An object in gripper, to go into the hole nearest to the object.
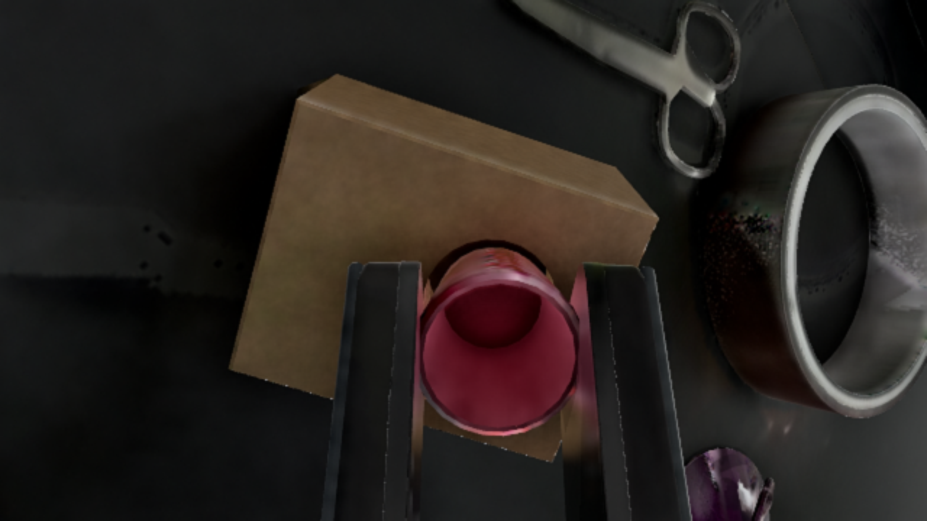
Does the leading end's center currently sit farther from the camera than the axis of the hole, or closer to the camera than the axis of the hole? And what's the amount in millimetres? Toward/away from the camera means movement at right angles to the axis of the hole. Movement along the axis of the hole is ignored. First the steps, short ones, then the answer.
Leading end at (492, 298), hole at (489, 302)
Gap along the axis ≈ 5.3 mm
Pushed straight in, it lands at (490, 282)
Its miss has a component of 20.0 px closer to the camera
Scale that way ≈ 7.08 px/mm
Offset = 20.0 / 7.08 = 2.8 mm
Answer: Closer, 2.8 mm

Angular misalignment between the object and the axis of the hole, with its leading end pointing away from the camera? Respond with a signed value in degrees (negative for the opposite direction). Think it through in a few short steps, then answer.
Leading end at (492, 298)
20 mm back along its center line: (499, 356)
If it were straight, that would be at (498, 375)
The difference has a component of 18.7 px closer to the camera
At about 9.11 px/mm, that's 18.7 / 9.11 = 2.1 mm
Its back end leans asin(2.1 / 20) = 6° that way, so its leading end points farther from the camera
Answer: +6

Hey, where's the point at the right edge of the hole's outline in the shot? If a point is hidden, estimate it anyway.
(556, 297)

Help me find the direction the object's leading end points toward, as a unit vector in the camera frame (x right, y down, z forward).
[0.00, -0.24, 0.97]

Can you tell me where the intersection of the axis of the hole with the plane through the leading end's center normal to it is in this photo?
(490, 319)

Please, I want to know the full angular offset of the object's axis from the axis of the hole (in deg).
6°
